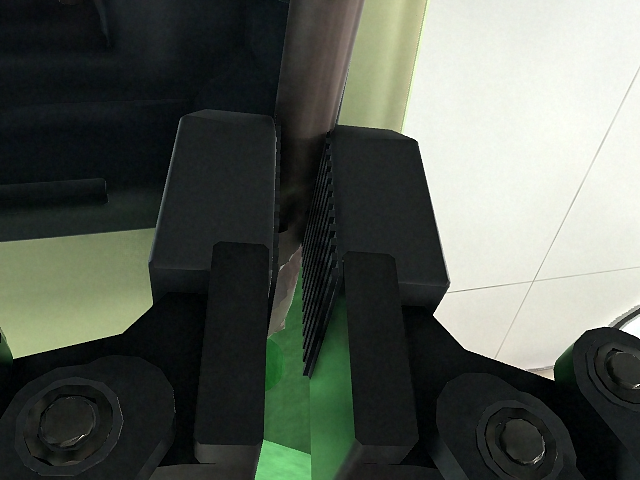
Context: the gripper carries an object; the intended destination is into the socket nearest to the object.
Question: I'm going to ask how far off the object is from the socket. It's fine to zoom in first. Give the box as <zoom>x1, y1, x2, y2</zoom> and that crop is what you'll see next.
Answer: <zoom>110, 130, 410, 430</zoom>
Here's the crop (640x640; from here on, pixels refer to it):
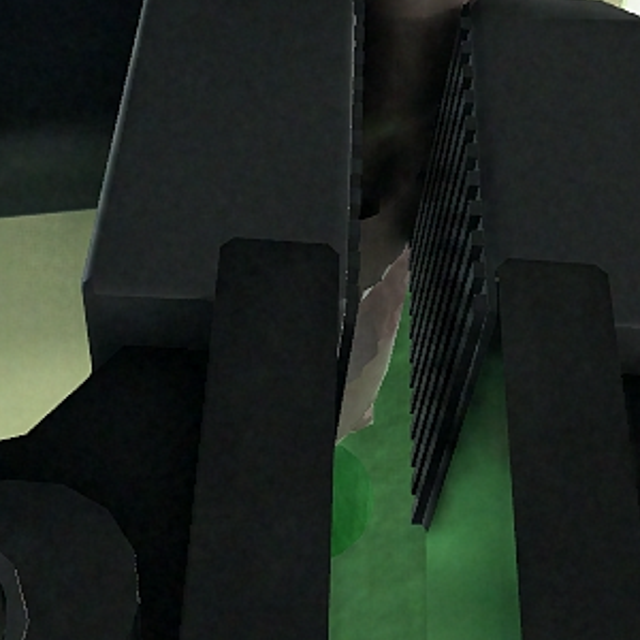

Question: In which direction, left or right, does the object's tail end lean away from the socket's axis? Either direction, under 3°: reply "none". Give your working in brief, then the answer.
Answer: Leading end at (328, 431)
30 mm back along its center line: (389, 109)
If it were straight, that would be at (349, 69)
The difference has a component of 40.2 px right
At about 20.77 px/mm, that's 40.2 / 20.77 = 1.9 mm
Its tail end leans asin(1.9 / 30) = 4° that way, so its leading end points left
Answer: right

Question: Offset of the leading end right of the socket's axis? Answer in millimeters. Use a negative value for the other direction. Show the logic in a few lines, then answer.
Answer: Leading end at (328, 431), socket at (295, 498)
Gap along the axis ≈ 5.3 mm
Pushed straight in, it lands at (326, 477)
Its miss has a component of 29.9 px right
Scale that way ≈ 14.74 px/mm
Offset = 29.9 / 14.74 = 2.0 mm
Answer: 2.0

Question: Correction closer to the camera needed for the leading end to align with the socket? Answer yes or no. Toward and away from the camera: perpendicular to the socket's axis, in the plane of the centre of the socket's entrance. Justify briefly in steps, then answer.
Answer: Leading end at (328, 431), socket at (295, 498)
Gap along the axis ≈ 5.3 mm
Pushed straight in, it lands at (326, 477)
Its miss has a component of 21.2 px farther from the camera
Scale that way ≈ 12.52 px/mm
Offset = 21.2 / 12.52 = 1.7 mm
Answer: yes

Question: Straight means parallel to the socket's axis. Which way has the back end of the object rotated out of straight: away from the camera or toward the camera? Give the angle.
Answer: Toward the camera, 5°

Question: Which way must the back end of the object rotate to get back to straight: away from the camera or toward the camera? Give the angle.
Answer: Away from the camera, 5°
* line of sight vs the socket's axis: 33°
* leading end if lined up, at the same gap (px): (296, 452)
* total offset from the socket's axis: 2.6 mm
